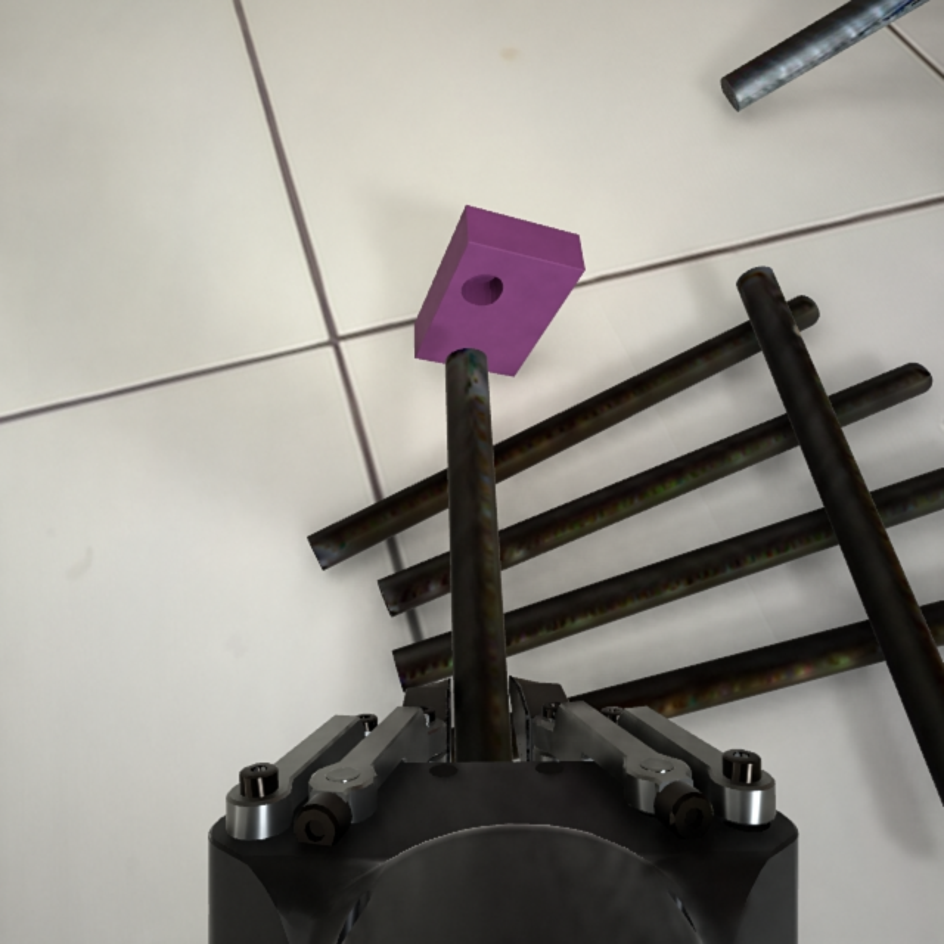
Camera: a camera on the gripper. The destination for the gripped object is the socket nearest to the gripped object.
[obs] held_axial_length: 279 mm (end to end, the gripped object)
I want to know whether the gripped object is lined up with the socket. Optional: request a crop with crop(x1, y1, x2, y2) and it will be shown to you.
crop(260, 220, 590, 550)
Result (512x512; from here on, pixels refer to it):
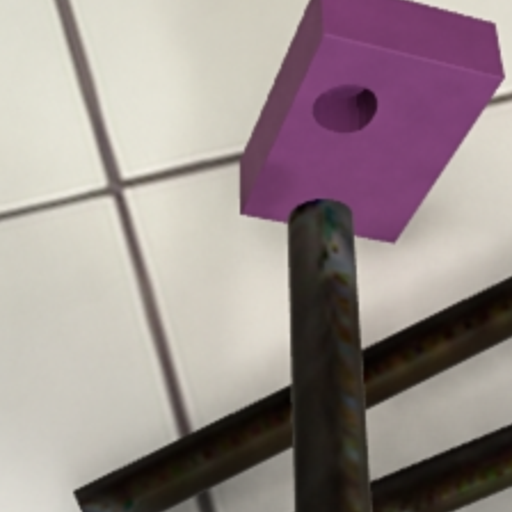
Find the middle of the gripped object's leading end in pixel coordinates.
(321, 221)
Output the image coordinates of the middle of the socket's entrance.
(346, 109)
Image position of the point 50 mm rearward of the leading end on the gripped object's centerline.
(328, 375)
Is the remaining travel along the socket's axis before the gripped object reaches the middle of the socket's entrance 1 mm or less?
No
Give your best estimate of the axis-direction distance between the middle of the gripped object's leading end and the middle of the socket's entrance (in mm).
35.4 mm
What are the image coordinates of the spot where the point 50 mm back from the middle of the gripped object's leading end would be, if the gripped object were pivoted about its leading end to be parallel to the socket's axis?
(331, 381)
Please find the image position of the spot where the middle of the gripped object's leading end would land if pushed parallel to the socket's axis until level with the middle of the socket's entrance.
(315, 123)
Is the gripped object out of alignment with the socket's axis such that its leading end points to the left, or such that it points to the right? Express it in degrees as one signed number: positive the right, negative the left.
1
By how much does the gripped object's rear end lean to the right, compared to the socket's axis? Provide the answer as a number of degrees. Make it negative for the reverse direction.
-1
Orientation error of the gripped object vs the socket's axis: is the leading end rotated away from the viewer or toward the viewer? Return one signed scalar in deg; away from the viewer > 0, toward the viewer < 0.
3
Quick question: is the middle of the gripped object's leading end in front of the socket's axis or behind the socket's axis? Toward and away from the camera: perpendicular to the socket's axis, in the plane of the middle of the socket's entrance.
Behind
